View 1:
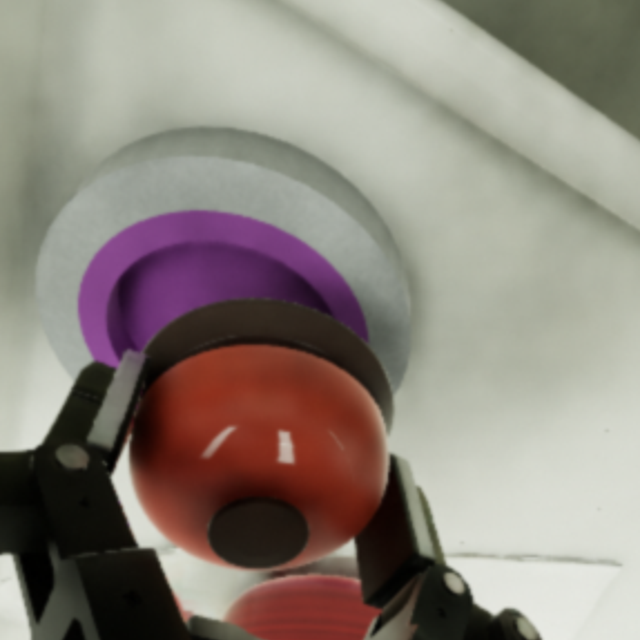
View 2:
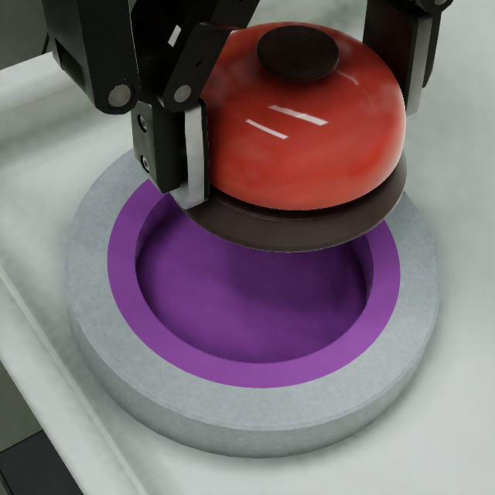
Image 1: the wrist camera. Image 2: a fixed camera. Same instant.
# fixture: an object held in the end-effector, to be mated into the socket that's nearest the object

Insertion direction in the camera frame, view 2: [-0.10, 0.57, 0.81]
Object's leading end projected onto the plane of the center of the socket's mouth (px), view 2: [274, 222]
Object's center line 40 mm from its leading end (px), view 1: [253, 526]
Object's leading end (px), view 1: [262, 412]
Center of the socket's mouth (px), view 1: [224, 350]
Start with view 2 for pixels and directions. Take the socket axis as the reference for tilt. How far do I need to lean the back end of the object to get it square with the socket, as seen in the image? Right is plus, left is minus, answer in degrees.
4°
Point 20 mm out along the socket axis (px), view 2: [262, 222]
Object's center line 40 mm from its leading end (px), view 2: [294, 61]
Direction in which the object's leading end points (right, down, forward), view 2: [-0.04, 0.68, 0.74]
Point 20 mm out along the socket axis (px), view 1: [212, 394]
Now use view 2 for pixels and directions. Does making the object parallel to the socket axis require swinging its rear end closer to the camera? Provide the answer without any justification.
Yes
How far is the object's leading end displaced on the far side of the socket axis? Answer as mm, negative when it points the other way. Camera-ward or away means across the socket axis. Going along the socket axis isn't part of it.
15.5
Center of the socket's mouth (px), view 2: [255, 260]
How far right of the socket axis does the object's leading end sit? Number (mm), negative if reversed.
3.8
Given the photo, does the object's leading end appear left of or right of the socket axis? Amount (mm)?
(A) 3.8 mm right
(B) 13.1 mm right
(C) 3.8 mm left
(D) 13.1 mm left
A
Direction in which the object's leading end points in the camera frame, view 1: [0.00, -0.70, 0.72]
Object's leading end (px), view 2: [285, 166]
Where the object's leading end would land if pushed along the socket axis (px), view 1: [274, 346]
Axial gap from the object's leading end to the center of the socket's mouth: 28.1 mm
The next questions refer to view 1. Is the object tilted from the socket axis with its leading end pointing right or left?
Left
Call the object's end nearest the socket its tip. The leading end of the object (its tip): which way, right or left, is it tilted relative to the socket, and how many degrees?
Left, 3°
